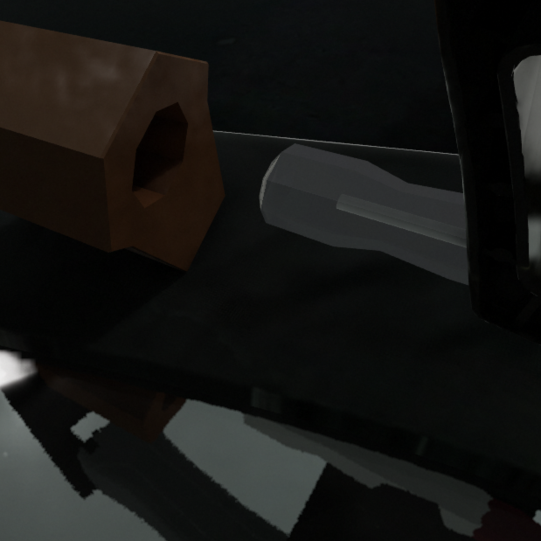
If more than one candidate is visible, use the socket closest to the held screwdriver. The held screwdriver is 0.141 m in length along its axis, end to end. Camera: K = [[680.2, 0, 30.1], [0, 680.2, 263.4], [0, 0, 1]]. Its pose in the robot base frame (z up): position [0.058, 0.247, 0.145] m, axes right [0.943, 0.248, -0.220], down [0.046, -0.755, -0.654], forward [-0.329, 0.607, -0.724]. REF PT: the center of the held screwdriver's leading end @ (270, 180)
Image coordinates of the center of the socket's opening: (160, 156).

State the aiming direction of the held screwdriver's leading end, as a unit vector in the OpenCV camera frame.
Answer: [-0.75, -0.35, 0.56]
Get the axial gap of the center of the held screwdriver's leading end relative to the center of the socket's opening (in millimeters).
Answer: 22.7 mm
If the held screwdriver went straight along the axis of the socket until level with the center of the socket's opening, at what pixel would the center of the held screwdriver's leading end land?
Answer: (173, 153)
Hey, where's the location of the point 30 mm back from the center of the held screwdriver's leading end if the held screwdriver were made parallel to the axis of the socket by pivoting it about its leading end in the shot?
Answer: (429, 226)
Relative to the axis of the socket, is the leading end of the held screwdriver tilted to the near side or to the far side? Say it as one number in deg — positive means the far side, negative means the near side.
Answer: +1
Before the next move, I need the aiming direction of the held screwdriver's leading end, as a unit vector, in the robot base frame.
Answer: [-0.91, 0.41, -0.01]
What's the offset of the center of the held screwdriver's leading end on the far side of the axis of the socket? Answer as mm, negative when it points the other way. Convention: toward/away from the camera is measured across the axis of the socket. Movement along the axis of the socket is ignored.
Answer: +5.5
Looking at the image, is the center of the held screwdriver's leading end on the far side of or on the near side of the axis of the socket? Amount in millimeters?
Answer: far side, 5.5 mm
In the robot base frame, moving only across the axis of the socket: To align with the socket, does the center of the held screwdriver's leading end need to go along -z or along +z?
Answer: +z
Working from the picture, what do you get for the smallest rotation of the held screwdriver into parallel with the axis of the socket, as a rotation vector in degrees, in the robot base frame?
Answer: [0, 0, 1]
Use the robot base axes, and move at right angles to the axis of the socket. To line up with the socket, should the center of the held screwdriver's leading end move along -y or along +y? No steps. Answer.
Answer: -y
